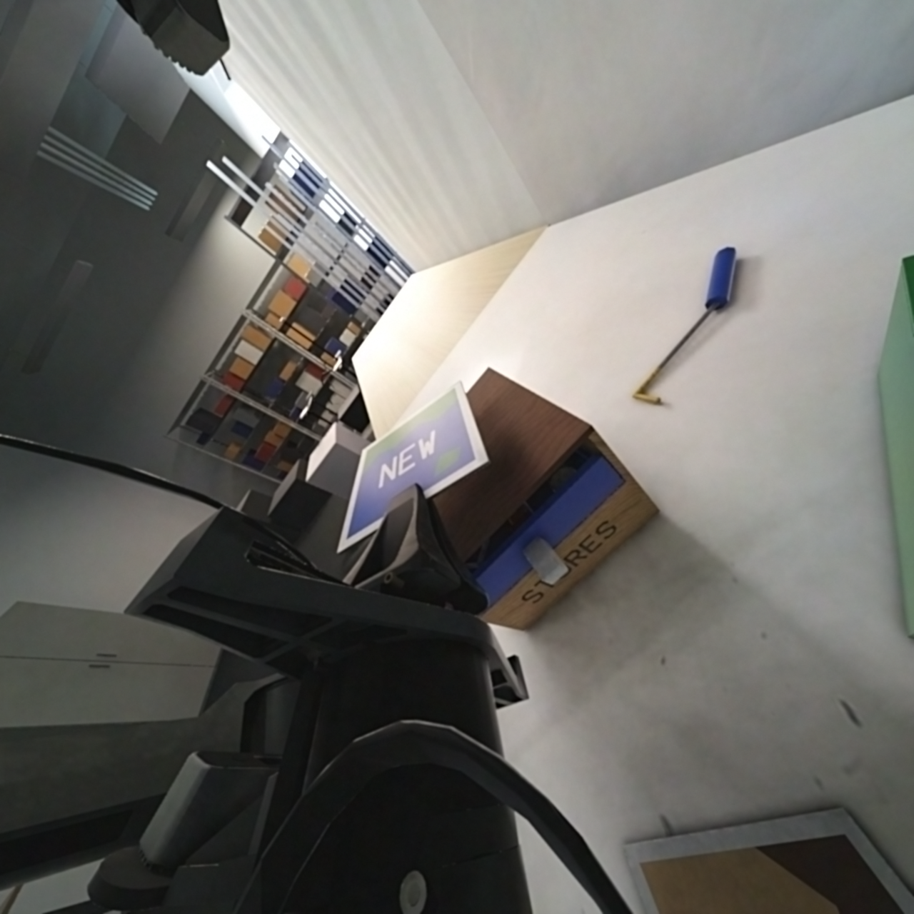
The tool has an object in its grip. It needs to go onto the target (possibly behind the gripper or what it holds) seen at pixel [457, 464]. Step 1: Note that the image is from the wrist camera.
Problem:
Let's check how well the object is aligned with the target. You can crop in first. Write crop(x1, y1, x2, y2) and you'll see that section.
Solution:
crop(200, 250, 680, 730)
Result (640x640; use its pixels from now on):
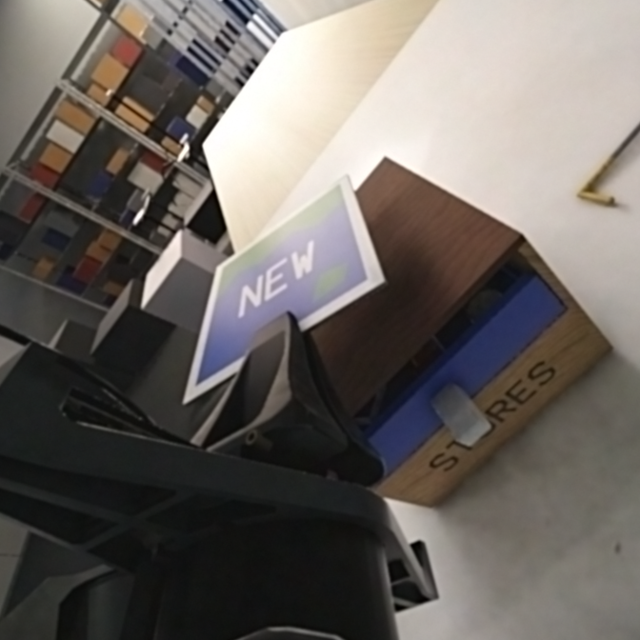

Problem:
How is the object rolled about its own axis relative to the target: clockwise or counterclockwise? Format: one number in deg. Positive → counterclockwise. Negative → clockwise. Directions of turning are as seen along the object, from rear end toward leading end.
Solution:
-11.9

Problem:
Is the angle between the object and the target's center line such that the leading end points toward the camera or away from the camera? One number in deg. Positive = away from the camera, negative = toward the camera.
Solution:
0.9

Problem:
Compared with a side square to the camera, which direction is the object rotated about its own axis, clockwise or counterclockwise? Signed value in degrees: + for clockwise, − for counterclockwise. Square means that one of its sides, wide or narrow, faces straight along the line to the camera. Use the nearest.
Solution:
25.9

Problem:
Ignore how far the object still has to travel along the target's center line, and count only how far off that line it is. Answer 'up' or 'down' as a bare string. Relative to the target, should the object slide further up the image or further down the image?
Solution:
up

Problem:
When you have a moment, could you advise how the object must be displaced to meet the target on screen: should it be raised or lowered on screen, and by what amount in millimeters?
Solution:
Raised, 15.2 mm

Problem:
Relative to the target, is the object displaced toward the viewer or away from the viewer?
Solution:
Toward the viewer

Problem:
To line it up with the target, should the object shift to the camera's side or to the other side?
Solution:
the other side
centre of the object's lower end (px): [280, 275]
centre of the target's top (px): [344, 285]
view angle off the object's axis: 63.7°
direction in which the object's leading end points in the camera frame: [0.57, 0.62, 0.55]
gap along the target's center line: 44.7 mm
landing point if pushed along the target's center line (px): [335, 308]
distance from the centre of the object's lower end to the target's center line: 16.1 mm
